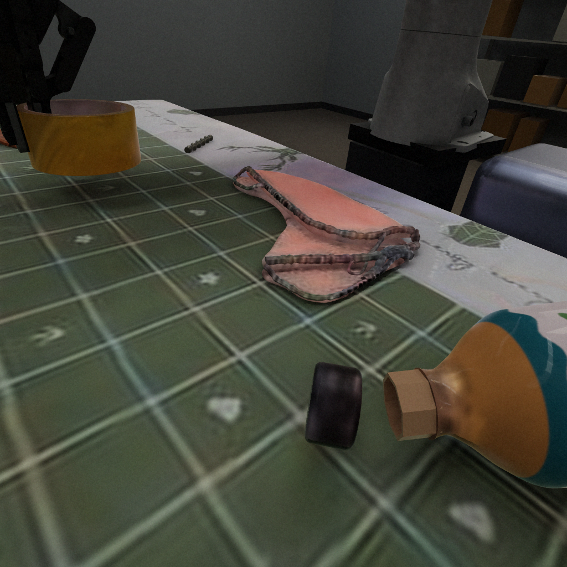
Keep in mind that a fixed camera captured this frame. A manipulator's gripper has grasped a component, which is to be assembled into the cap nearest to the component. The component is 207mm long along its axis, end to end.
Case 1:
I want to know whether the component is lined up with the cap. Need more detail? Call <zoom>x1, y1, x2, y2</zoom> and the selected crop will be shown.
<zoom>227, 227, 567, 567</zoom>
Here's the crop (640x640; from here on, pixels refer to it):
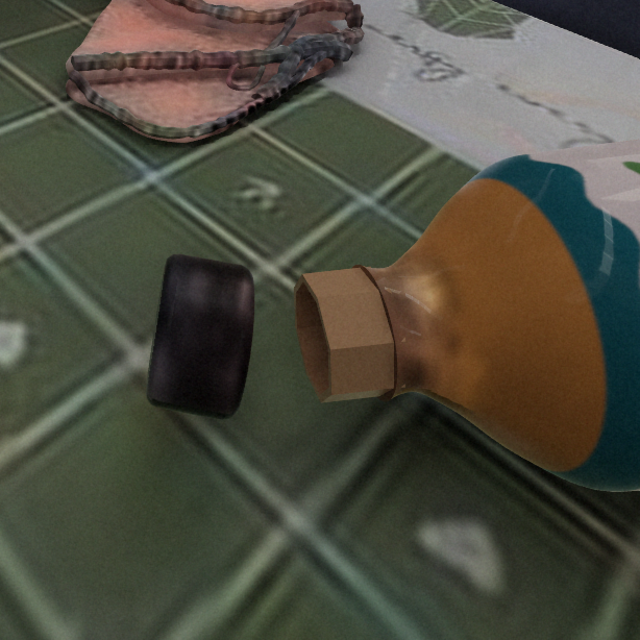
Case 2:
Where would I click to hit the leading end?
(310, 337)
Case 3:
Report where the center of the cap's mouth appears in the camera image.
(241, 341)
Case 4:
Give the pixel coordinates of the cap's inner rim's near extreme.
(251, 343)
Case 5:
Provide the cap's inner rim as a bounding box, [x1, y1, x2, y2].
[230, 276, 253, 410]
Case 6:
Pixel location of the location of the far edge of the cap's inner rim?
(233, 339)
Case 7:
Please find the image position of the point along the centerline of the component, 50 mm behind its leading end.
(560, 311)
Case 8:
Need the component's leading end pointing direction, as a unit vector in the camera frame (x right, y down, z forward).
[-0.99, 0.10, 0.00]
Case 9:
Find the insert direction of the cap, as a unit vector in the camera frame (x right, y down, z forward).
[-0.98, -0.15, 0.10]
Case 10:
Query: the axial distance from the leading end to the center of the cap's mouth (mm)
13 mm
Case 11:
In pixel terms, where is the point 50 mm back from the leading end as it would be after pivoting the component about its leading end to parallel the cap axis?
(574, 386)
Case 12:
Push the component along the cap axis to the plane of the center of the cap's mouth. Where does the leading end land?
(244, 325)
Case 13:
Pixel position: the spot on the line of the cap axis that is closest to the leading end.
(308, 353)
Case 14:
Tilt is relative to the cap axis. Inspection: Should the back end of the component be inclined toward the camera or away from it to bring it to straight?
The back end should be inclined 1.6° toward the camera.
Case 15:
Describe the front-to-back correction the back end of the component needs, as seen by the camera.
Leaning toward the camera
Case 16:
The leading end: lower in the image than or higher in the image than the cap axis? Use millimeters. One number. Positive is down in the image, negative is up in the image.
-3
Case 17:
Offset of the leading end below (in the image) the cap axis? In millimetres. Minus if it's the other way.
-3
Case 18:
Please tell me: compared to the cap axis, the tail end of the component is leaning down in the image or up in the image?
up
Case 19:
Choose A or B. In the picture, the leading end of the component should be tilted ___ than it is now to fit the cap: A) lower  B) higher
B
